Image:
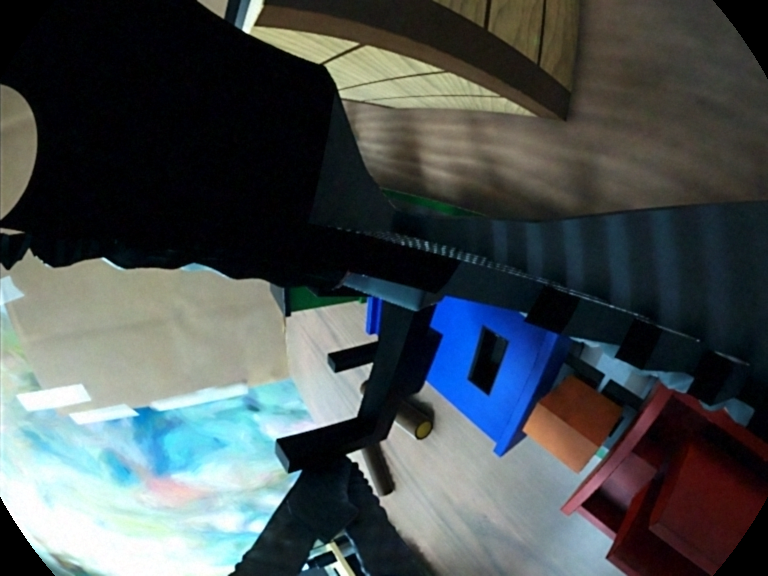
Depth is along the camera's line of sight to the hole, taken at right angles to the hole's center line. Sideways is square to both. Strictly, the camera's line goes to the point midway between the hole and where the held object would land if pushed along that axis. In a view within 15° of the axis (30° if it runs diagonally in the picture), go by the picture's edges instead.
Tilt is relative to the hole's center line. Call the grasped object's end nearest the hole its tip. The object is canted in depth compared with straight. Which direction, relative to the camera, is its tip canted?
Away from the camera
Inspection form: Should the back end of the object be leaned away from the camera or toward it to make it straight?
The back end should be leaned 14° away from the camera.
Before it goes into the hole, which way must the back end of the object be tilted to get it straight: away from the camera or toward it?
The back end must be tilted 14° away from the camera.
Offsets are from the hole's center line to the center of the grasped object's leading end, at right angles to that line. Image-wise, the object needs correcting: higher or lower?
Lower
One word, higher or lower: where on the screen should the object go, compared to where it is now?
lower
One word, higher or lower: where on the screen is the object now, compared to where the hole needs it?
higher
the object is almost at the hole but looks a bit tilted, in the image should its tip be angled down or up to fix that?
its tip should be angled up.
